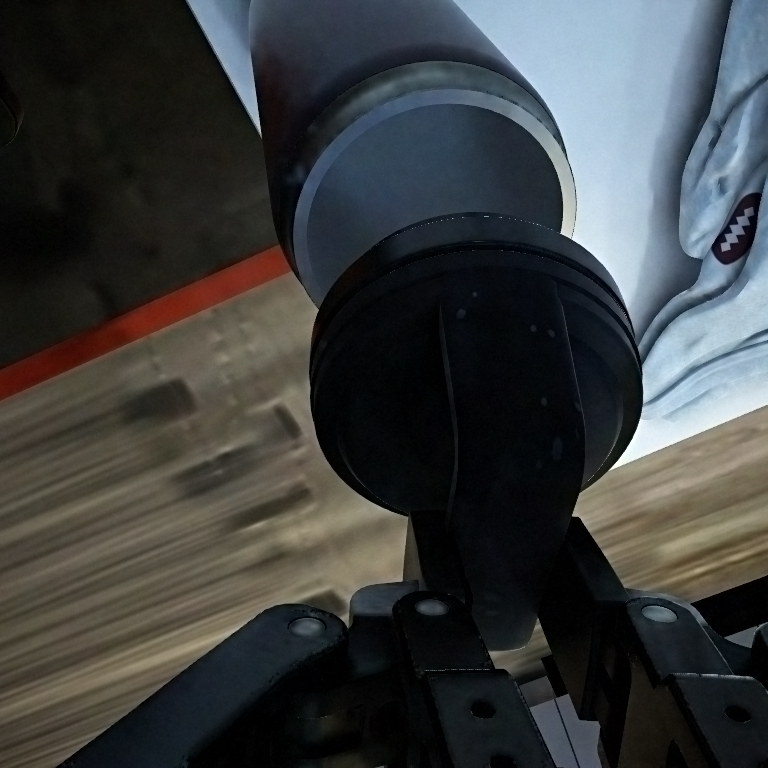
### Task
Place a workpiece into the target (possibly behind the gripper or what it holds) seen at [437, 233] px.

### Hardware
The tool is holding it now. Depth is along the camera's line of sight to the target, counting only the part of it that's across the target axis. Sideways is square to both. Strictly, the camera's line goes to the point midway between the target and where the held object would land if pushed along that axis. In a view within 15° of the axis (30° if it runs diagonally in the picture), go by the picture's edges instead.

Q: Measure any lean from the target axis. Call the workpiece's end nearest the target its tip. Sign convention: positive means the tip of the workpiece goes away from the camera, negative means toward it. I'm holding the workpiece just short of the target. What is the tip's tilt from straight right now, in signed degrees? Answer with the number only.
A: -1.6
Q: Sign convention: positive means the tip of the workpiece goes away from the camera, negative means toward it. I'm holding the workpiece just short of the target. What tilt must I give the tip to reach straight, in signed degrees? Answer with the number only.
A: 1.6
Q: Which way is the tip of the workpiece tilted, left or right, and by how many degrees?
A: Right, 9.9 degrees
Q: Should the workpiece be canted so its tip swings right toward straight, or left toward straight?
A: Left
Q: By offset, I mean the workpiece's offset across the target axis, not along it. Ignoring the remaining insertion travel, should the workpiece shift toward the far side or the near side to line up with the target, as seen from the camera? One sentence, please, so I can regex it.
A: It should shift toward the near side.
